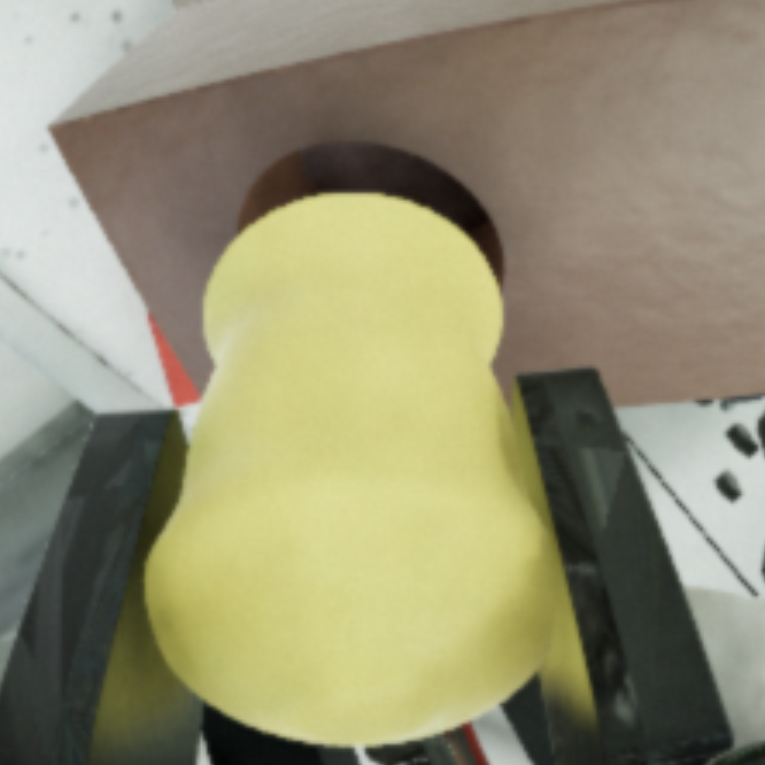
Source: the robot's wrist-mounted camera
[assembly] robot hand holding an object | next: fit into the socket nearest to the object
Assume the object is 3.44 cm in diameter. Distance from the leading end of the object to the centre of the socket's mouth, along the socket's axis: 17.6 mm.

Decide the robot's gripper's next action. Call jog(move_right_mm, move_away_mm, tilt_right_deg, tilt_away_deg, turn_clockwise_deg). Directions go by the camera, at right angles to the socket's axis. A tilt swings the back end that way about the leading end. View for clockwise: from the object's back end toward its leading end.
jog(-1.0, 5.1, -11, 12, 0)
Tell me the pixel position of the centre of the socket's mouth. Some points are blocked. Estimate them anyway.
(367, 261)
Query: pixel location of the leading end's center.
(352, 326)
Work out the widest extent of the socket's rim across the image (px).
274 px
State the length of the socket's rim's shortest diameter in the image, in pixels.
208 px
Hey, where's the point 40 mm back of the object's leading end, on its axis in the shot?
(355, 620)
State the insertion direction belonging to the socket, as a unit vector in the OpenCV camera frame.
[0.20, -0.60, 0.77]
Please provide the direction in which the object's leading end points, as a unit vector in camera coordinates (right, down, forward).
[-0.04, -0.49, 0.87]
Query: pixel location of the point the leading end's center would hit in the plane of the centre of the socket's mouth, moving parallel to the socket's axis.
(384, 235)
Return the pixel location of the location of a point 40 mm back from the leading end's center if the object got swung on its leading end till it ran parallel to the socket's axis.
(243, 643)
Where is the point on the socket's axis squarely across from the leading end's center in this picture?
(334, 351)
